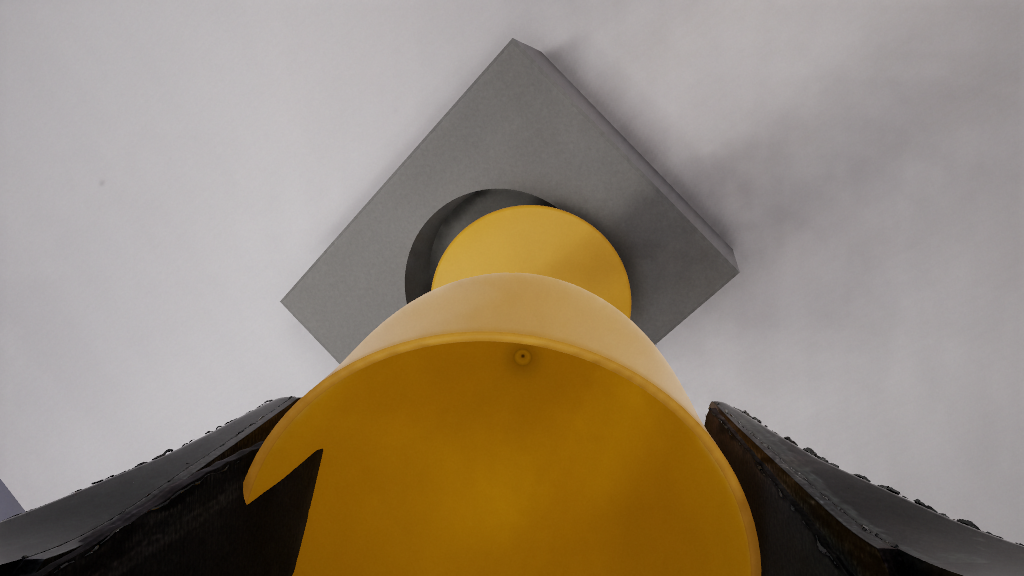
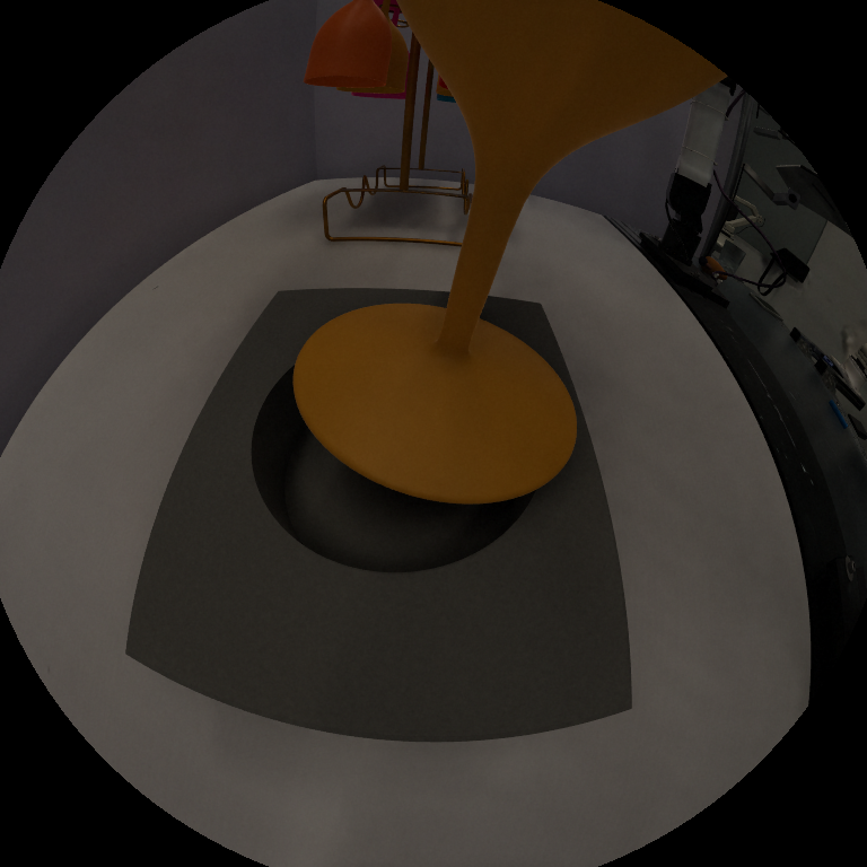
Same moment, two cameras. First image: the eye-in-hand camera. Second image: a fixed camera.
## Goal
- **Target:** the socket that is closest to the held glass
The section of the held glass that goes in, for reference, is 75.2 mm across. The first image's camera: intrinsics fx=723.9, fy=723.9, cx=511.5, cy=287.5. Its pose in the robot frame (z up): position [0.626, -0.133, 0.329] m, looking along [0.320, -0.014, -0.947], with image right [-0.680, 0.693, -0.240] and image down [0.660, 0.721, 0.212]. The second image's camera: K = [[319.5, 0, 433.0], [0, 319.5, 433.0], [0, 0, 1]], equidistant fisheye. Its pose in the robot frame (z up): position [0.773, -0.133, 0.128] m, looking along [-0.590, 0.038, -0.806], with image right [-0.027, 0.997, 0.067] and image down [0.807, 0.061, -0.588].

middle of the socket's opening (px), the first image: [500, 291]
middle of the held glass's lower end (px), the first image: [530, 304]
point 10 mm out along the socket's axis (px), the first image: [493, 297]
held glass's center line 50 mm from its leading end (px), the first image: [524, 347]
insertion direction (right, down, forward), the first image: [0.24, -0.21, 0.95]
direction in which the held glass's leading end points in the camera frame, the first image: [0.06, -0.24, 0.97]
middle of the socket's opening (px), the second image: [396, 417]
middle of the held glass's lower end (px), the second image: [443, 375]
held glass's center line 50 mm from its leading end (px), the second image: [504, 177]
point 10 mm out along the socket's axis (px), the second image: [395, 390]
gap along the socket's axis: 8.6 mm
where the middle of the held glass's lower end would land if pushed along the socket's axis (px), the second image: [441, 397]
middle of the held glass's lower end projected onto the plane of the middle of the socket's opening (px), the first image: [535, 299]
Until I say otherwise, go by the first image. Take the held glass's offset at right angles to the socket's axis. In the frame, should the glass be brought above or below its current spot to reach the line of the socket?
Above
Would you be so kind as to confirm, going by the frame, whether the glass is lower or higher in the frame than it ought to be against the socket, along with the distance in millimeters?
Lower, 2.4 mm
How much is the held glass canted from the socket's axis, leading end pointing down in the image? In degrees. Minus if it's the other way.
-1
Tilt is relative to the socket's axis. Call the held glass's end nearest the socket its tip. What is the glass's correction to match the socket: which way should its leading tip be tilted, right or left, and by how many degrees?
Right, 10 degrees
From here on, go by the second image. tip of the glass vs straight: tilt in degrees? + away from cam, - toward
-6°
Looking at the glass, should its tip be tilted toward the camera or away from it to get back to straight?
away
